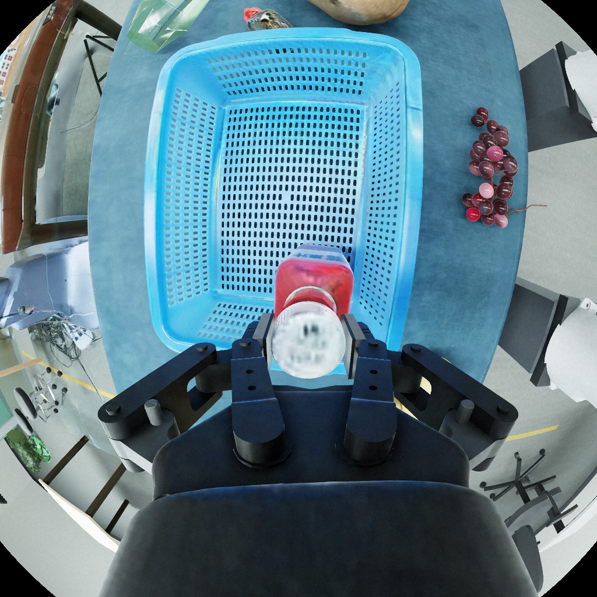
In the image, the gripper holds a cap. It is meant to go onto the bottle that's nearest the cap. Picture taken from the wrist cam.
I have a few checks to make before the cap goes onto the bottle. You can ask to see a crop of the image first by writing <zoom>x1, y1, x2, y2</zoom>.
<zoom>240, 280, 360, 400</zoom>
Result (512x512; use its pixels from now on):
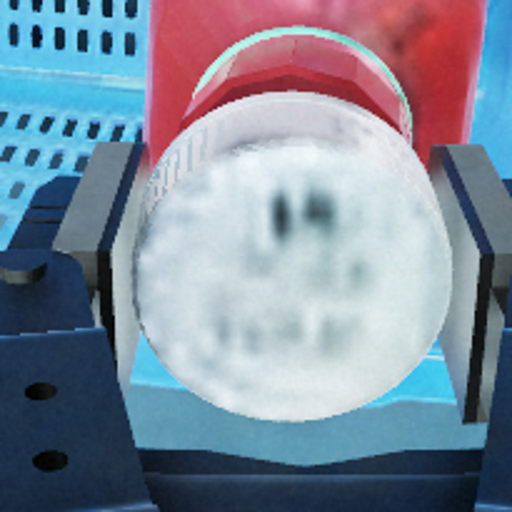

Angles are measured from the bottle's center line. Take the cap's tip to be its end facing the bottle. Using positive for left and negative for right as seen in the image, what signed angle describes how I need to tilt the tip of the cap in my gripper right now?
-6°

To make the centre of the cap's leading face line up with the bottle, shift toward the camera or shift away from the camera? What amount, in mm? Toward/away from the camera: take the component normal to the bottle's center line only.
4 mm toward

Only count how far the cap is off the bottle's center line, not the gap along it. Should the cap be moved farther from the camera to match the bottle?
No
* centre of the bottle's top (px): (289, 183)
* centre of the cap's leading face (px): (288, 234)
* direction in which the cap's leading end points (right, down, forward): [0.01, -0.29, 0.96]
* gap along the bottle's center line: 8 mm
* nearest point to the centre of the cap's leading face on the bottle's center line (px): (285, 205)
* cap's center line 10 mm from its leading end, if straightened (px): (282, 267)
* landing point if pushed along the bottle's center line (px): (293, 211)
